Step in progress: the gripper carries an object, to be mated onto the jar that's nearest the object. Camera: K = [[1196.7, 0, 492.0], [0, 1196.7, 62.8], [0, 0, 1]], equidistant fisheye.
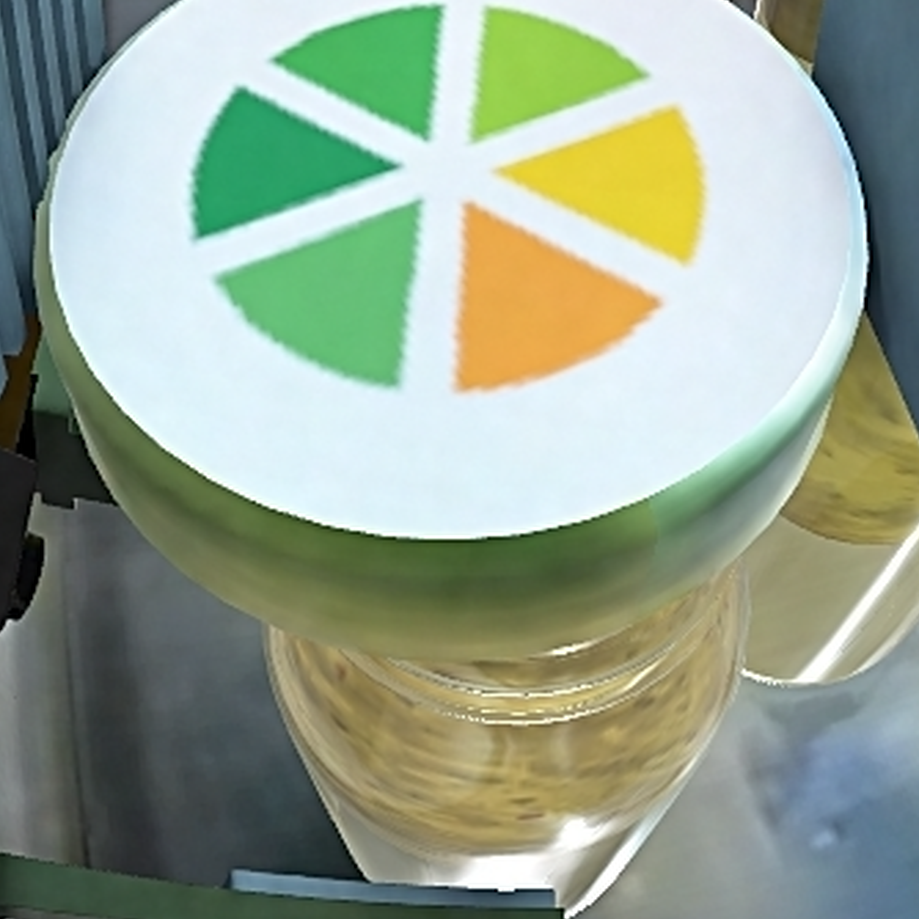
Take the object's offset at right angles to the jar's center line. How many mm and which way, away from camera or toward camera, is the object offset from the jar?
8 mm toward the camera.
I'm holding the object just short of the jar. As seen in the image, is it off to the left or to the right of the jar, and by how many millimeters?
To the left, 6 mm
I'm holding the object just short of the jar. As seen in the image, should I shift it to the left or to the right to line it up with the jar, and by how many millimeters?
To the right, 6 mm
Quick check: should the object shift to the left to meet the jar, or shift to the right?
It should shift to the right.
